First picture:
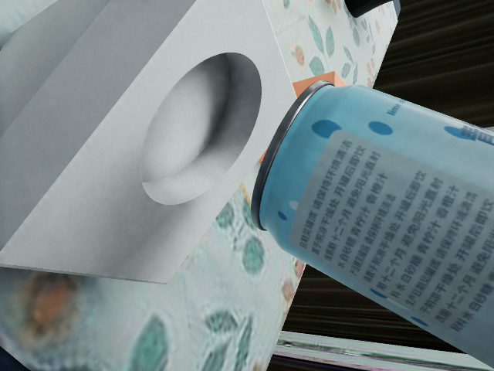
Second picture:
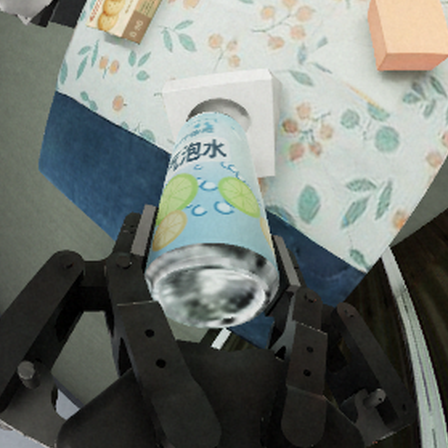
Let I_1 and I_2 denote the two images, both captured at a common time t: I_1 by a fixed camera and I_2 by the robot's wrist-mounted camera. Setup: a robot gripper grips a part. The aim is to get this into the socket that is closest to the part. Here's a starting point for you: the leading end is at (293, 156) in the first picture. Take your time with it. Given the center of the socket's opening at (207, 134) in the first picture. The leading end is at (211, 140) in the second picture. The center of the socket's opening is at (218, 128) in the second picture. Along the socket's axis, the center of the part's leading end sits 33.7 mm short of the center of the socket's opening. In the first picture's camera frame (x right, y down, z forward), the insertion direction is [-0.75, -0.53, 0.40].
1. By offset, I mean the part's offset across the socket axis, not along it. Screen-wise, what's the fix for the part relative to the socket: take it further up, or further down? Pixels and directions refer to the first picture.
Take it further down on the screen.
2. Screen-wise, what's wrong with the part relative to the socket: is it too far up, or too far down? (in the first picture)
It's too far up on the screen.
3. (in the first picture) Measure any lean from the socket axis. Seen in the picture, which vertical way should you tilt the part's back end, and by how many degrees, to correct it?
Down, 7°
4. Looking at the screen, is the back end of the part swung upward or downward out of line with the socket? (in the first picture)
upward
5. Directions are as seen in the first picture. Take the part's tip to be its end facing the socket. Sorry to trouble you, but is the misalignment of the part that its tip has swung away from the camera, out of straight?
No
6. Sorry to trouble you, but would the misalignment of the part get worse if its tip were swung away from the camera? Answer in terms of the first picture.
No
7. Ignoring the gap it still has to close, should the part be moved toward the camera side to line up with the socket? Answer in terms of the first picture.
No
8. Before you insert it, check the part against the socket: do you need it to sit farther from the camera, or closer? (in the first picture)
Farther
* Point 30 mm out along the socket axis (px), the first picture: (271, 176)
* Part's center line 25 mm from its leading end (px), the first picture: (366, 190)
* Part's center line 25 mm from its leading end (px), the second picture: (211, 155)
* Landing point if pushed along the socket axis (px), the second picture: (212, 120)
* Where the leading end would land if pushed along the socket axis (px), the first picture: (218, 110)
